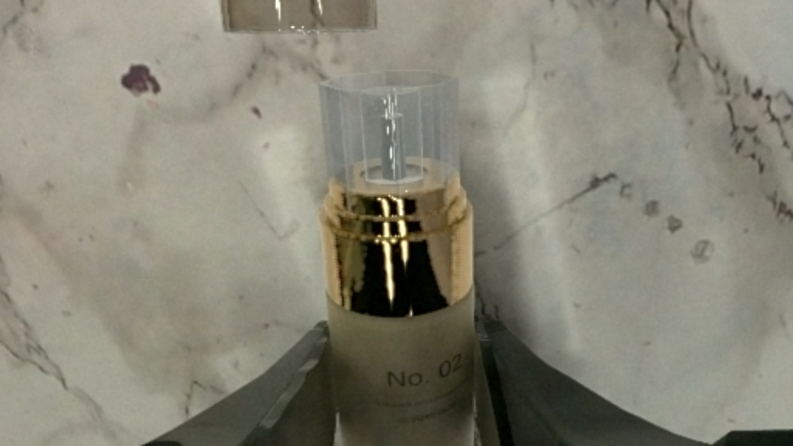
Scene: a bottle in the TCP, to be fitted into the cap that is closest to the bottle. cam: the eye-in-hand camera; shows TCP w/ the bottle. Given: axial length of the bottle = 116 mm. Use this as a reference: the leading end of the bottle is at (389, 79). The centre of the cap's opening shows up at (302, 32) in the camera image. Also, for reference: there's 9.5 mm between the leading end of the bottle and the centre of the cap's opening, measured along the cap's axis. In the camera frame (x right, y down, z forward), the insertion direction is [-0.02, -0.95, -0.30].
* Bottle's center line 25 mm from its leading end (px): (395, 196)
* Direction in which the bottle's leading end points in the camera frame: [-0.03, -0.92, -0.38]
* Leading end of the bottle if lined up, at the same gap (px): (305, 77)
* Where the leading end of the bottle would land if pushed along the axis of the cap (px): (387, 28)
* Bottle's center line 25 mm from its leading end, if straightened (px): (392, 200)
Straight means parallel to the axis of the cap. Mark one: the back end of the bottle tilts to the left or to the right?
right
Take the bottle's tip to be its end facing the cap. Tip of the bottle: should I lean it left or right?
Right.
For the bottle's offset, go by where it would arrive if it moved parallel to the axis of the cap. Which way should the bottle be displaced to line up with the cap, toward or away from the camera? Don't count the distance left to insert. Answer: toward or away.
away
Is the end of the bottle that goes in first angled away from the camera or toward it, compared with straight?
toward
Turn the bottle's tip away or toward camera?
away
